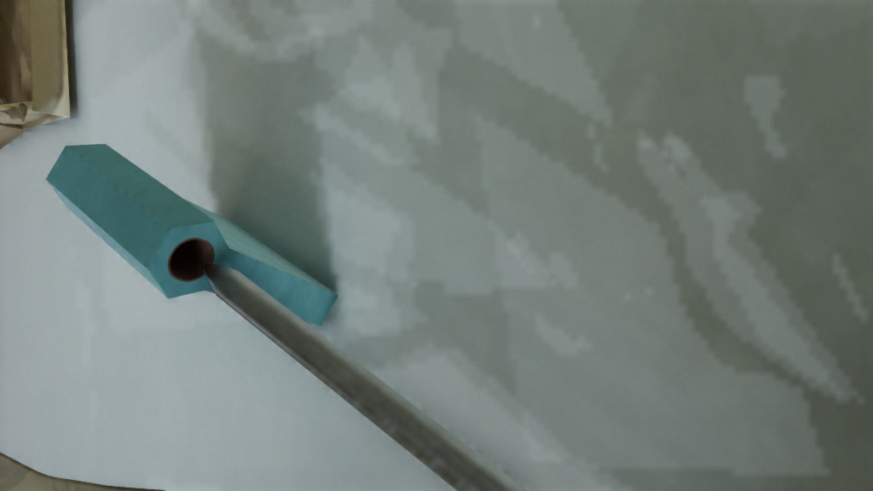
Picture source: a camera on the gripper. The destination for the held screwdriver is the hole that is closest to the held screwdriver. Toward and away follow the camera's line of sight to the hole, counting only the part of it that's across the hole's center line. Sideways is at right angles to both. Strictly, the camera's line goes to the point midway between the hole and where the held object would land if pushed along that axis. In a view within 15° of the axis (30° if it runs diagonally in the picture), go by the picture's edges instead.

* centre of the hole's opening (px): [191, 260]
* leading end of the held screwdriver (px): [206, 266]
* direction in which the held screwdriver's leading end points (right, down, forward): [-0.74, -0.43, 0.52]
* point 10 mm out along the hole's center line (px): [218, 281]
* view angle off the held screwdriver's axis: 44°
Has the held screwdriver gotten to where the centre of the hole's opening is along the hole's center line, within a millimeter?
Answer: yes
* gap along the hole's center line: 0.5 mm
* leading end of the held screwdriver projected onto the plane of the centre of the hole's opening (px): [205, 265]
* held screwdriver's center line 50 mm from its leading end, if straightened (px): [372, 398]
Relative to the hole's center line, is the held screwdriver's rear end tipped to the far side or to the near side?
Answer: far side
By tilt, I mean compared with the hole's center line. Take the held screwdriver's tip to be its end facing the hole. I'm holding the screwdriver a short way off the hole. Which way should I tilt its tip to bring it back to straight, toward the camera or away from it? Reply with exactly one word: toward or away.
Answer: away
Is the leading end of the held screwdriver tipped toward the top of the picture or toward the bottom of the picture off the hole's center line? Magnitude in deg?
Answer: 0°
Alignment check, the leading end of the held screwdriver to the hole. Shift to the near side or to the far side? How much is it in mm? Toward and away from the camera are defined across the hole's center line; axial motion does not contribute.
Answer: near side, 3.5 mm
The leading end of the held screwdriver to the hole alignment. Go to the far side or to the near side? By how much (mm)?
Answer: near side, 3.5 mm
